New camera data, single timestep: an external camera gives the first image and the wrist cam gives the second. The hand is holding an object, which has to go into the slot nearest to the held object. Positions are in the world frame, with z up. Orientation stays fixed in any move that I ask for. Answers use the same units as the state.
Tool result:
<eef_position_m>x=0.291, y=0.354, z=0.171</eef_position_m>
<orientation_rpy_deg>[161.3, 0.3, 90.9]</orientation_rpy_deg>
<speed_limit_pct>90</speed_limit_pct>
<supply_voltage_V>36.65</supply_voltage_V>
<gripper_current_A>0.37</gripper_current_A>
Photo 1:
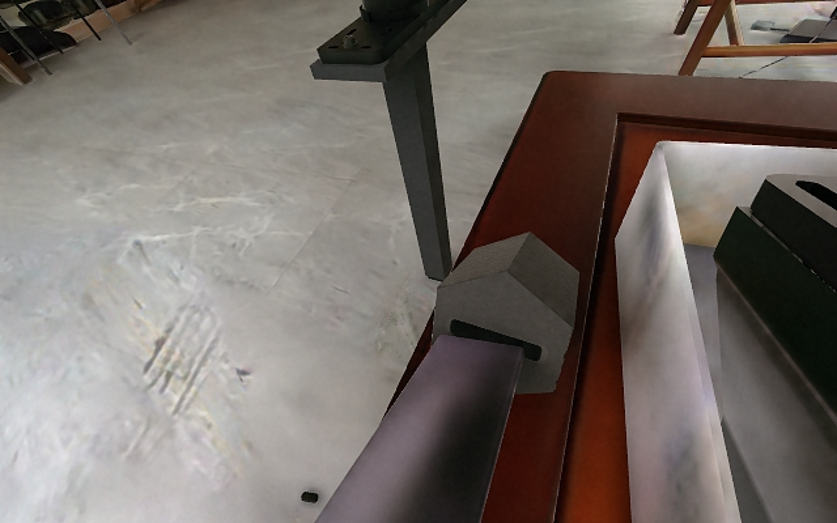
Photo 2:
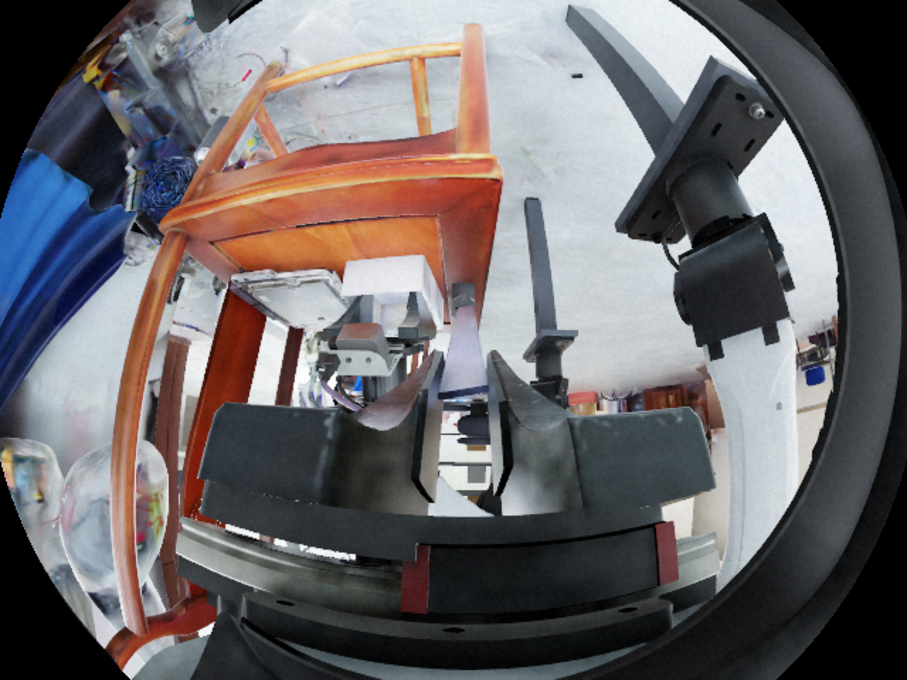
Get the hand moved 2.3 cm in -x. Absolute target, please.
x=0.268, y=0.354, z=0.171
